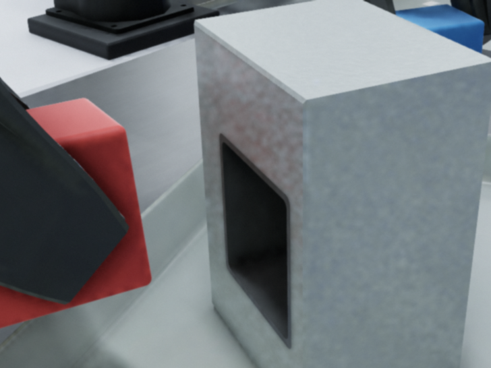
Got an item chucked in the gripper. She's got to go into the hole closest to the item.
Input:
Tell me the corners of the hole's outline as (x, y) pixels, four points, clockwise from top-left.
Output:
(221,139), (286,202), (288,342), (228,266)
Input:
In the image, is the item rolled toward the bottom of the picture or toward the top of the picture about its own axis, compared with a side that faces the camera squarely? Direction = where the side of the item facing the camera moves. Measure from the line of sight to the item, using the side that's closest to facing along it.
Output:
down
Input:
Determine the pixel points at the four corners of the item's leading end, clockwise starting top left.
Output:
(87,95), (126,125), (154,285), (114,234)
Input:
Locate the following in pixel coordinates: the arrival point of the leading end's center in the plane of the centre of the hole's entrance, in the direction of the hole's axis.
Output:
(233,160)
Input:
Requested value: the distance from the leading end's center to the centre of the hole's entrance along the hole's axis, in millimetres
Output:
29.2
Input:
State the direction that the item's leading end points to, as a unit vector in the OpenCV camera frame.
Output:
[0.91, -0.24, 0.33]
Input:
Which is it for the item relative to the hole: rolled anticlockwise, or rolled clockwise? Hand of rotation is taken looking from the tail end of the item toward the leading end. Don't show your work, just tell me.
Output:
anticlockwise
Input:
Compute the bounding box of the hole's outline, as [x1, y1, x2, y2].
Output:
[221, 139, 288, 342]
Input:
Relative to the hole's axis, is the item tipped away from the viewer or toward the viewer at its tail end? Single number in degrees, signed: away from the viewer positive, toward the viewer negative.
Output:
0.5
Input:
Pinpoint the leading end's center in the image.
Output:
(119,186)
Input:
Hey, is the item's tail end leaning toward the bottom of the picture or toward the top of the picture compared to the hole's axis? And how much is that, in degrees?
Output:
1.0° down
